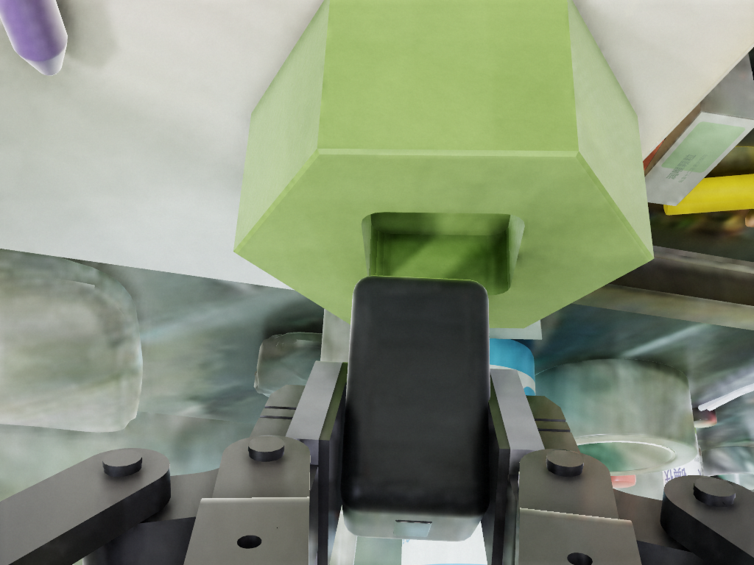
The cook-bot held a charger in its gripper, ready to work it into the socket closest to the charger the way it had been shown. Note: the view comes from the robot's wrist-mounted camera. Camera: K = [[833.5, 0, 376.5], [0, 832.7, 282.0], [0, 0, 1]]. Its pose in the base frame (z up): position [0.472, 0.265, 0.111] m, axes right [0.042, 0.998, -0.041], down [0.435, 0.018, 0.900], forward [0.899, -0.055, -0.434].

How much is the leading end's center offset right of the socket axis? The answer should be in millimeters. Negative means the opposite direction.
-4.3
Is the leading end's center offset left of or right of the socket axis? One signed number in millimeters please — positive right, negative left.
-4.3
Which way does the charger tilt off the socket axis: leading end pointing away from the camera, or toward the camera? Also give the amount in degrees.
away, 1.4°
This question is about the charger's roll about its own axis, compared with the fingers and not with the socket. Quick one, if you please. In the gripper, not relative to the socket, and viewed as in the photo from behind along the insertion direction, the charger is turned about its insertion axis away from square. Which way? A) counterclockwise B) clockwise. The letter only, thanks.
B
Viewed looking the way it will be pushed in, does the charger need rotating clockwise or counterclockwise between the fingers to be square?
counterclockwise
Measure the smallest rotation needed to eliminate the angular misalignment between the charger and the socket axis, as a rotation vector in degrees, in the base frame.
[0, 1, 0]
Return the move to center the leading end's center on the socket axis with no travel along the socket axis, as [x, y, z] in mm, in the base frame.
[0.1, 4.3, 0.0]
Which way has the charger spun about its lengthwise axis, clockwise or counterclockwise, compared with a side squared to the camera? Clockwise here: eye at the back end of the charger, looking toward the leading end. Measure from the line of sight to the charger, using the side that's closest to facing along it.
clockwise
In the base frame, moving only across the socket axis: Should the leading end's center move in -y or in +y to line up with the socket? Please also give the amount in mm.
+y, 4.3 mm
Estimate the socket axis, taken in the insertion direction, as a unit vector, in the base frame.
[0.00, 0.00, -1.00]
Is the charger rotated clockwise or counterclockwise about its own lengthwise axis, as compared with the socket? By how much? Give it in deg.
clockwise, 2.9°
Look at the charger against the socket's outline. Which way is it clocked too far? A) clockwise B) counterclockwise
A
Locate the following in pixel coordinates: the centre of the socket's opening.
[440, 257]
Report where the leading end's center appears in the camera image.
[417, 305]
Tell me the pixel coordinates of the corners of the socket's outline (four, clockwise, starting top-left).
[359, 211], [527, 214], [508, 295], [369, 293]
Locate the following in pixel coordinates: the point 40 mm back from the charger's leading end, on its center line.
[412, 518]
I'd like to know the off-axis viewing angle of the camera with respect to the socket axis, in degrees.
62.5°
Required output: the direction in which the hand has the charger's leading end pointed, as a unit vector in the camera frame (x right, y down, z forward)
[0.05, -0.89, 0.46]
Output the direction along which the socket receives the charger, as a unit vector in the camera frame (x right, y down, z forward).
[0.04, -0.90, 0.43]
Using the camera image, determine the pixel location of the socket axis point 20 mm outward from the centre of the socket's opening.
[439, 352]
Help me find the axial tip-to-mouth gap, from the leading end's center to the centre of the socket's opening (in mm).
10.5 mm
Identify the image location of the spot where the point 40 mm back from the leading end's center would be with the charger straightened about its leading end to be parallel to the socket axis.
[413, 519]
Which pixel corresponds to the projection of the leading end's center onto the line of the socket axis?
[440, 306]
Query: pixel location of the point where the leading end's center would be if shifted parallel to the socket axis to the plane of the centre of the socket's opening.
[418, 257]
